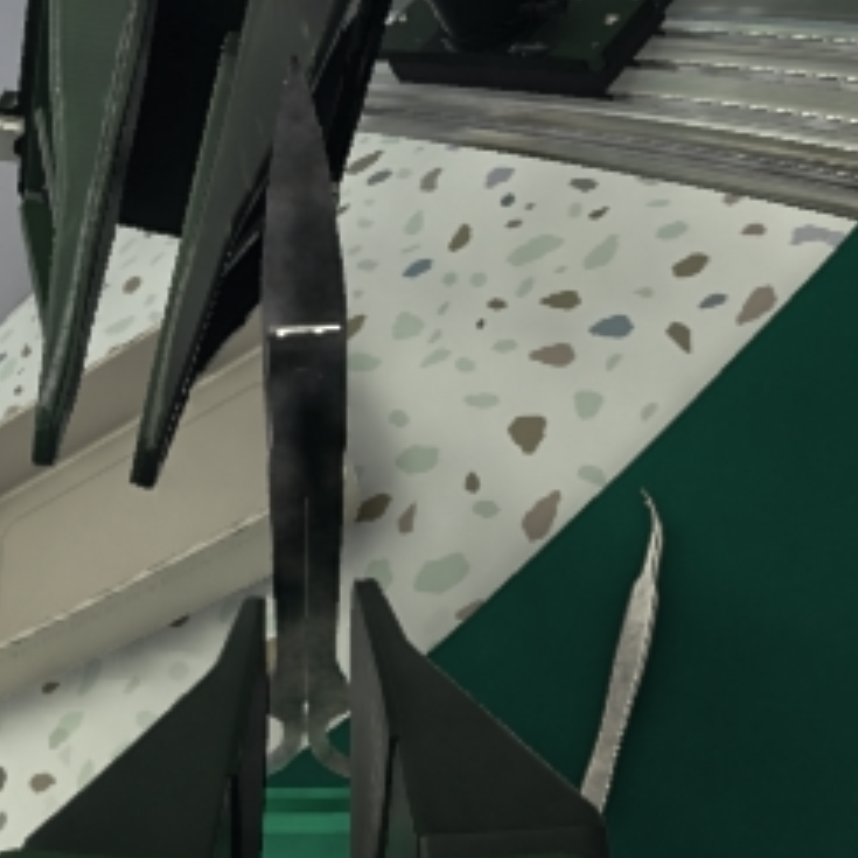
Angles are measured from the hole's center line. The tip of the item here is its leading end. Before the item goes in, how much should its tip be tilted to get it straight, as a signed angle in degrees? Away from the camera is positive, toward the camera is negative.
-3°
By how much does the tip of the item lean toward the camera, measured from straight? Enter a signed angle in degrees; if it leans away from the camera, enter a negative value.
-3°
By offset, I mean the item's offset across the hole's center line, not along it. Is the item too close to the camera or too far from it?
Too far
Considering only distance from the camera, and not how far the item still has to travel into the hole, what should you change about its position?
Move it closer to the camera
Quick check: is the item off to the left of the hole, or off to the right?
It's off to the left.
